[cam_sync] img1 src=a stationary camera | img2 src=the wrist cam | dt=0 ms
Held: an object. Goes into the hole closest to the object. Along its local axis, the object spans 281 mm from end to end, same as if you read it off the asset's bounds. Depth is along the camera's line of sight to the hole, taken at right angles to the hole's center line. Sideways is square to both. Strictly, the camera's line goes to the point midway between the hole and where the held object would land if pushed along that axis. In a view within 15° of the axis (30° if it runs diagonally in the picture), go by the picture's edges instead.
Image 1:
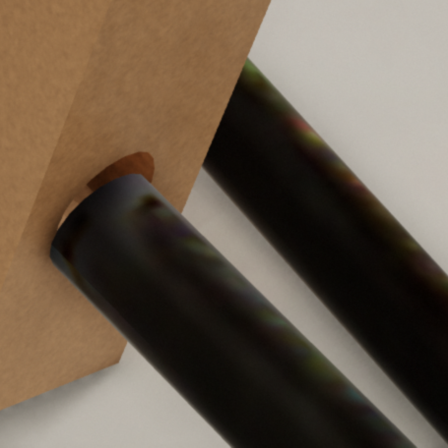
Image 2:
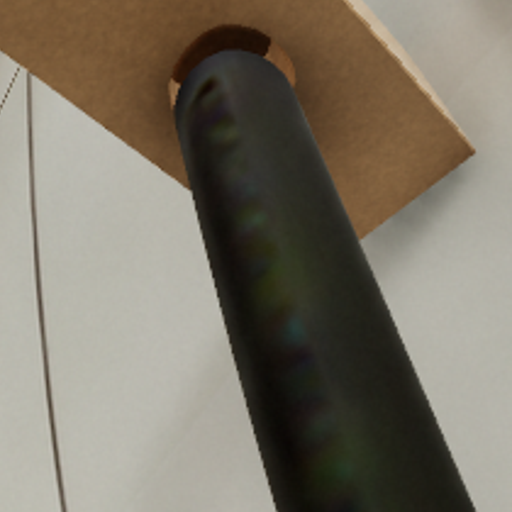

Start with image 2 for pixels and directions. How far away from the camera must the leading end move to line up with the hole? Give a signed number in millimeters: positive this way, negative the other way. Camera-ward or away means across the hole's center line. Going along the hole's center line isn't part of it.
-2.7
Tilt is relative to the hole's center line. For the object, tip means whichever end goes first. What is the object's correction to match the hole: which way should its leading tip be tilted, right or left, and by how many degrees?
Left, 2 degrees
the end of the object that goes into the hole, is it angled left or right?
right
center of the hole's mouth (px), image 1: (107, 202)
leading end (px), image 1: (99, 220)
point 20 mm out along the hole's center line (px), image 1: (193, 287)
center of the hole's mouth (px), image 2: (230, 83)
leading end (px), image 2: (231, 104)
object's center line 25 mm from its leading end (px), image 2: (269, 216)
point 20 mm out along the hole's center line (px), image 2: (262, 166)
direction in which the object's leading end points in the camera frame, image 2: [-0.30, -0.72, 0.63]
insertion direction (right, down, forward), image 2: [-0.33, -0.71, 0.63]
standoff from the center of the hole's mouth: 1.1 mm
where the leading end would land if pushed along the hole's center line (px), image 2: (230, 99)
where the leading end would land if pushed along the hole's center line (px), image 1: (94, 215)
